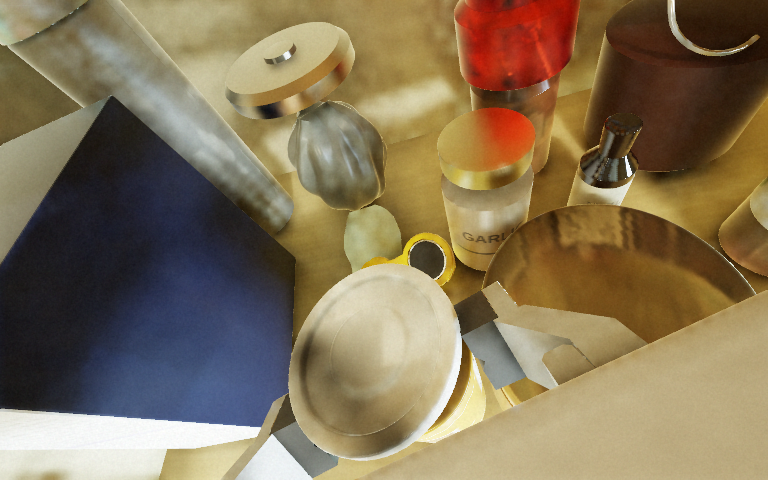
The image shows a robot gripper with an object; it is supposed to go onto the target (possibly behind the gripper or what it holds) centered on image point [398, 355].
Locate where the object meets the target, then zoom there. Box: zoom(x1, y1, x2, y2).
zoom(210, 170, 520, 480)
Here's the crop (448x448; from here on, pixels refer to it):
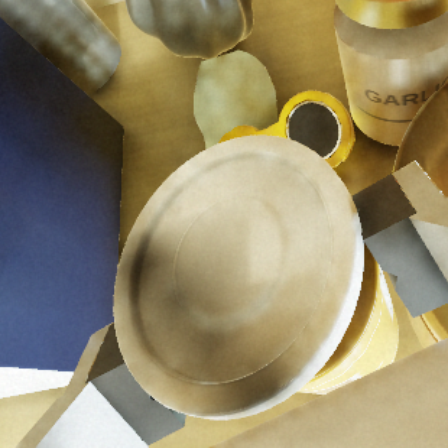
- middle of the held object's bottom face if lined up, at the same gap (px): (237, 236)
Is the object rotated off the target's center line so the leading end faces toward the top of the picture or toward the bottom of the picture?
down
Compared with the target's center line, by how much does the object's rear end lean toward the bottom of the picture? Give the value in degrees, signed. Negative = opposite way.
-6.8
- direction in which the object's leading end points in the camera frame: [0.47, 0.58, 0.67]
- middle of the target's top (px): (271, 267)
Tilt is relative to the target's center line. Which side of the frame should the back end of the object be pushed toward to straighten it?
Right
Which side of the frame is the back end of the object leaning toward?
Left
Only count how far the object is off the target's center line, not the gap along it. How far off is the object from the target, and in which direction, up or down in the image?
4.2 mm down
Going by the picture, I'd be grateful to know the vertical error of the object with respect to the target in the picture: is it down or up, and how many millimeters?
Down, 4.2 mm
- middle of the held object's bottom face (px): (234, 259)
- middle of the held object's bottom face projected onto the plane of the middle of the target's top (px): (270, 287)
